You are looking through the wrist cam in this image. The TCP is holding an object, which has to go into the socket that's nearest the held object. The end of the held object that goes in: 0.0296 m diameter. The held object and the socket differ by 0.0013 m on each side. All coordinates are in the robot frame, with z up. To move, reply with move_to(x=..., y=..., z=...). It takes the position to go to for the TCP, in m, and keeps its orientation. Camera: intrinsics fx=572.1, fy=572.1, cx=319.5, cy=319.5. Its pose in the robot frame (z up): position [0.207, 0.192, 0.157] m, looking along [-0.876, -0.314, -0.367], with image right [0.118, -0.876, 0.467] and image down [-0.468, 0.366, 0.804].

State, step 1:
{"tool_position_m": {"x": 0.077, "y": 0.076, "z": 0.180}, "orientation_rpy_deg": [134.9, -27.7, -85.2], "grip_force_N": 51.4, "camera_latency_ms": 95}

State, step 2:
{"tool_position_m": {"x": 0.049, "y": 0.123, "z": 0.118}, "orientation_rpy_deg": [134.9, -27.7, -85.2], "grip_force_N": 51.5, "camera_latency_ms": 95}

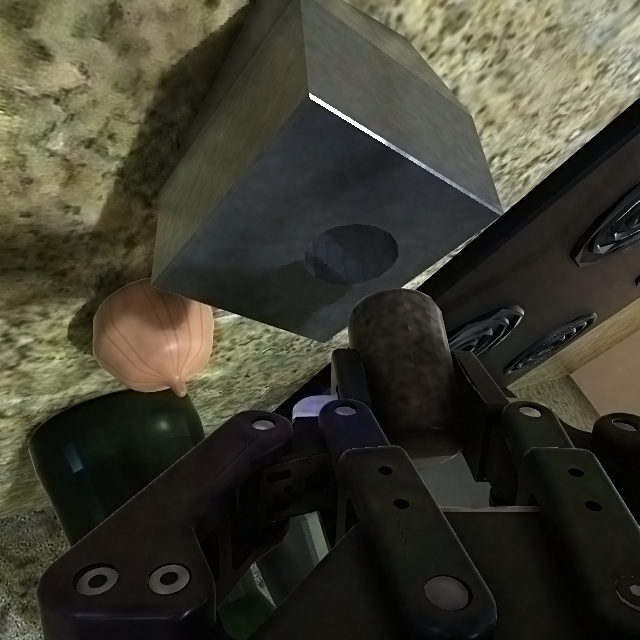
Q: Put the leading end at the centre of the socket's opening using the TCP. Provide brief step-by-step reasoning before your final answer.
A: Now at {"x": 0.049, "y": 0.123, "z": 0.118}
Move by {"x": -0.004, "y": 0.000, "z": -0.026}
x: 0.049 - 0.004 = 0.045
y: 0.123 + 0.000 = 0.123
z: 0.118 - 0.026 = 0.092
=> move_to(x=0.045, y=0.123, z=0.092)

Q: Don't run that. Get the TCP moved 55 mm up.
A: move_to(x=0.049, y=0.123, z=0.173)

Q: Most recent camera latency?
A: 95 ms
